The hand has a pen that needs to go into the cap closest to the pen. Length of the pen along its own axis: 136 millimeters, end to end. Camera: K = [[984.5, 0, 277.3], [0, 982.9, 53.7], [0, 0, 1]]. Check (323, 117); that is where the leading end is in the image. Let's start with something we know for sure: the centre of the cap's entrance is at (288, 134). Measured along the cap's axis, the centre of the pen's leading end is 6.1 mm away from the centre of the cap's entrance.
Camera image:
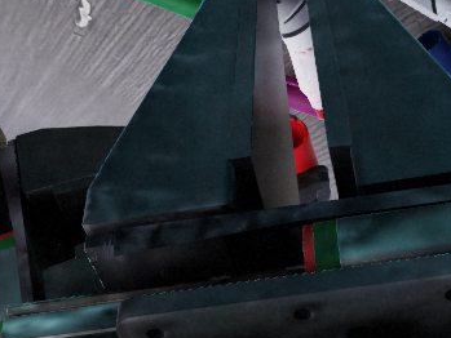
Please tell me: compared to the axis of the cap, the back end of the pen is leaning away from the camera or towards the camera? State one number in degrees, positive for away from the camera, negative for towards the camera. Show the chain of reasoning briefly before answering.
Leading end at (323, 117)
30 mm back along its center line: (307, 48)
If it were straight, that would be at (306, 47)
The difference has a component of 0.7 px towards the camera
At about 3.38 px/mm, that's 0.7 / 3.38 = 0.2 mm
Its back end leans asin(0.2 / 30) = 0° that way
=> 0
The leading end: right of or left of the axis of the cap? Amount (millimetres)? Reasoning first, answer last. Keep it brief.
Leading end at (323, 117), cap at (288, 134)
Gap along the axis ≈ 6.1 mm
Pushed straight in, it lands at (326, 130)
Its miss has a component of 38.4 px right
Scale that way ≈ 3.82 px/mm
Offset = 38.4 / 3.82 = 10.1 mm
=> 10.1 mm right
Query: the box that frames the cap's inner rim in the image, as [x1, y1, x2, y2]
[271, 119, 305, 149]
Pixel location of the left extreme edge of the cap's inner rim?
(271, 138)
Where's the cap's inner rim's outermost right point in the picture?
(304, 130)
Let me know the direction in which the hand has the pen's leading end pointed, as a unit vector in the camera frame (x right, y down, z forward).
[0.16, 0.59, 0.79]
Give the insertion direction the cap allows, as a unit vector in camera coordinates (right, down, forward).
[0.17, 0.60, 0.79]
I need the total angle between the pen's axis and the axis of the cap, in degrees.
0
